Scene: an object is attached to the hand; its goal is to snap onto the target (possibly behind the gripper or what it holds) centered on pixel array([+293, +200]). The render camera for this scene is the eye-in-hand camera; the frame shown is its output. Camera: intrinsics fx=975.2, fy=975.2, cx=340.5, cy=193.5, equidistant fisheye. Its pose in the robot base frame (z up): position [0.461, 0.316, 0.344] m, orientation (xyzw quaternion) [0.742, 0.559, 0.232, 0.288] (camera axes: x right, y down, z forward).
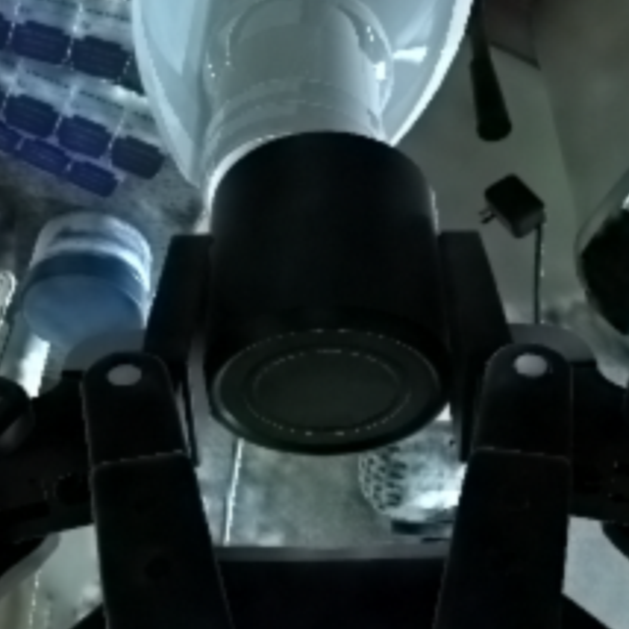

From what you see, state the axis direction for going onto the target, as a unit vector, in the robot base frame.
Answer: [0.00, 0.00, -1.00]

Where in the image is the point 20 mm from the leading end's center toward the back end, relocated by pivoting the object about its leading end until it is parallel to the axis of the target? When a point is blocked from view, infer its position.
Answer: (324, 294)

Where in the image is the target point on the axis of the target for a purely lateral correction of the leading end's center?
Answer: (293, 206)

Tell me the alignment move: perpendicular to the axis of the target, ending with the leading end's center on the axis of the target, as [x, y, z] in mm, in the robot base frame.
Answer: [-3.0, -4.8, 0.0]

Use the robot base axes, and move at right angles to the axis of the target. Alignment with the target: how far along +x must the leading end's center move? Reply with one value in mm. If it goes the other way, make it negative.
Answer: -3.0

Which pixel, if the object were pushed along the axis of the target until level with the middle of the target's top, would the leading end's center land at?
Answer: (323, 206)

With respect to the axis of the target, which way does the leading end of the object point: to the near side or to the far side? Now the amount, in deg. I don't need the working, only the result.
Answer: 2° to the near side

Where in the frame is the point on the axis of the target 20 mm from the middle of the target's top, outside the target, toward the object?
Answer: (292, 281)

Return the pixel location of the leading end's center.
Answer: (323, 212)

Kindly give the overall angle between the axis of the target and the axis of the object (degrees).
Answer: 2
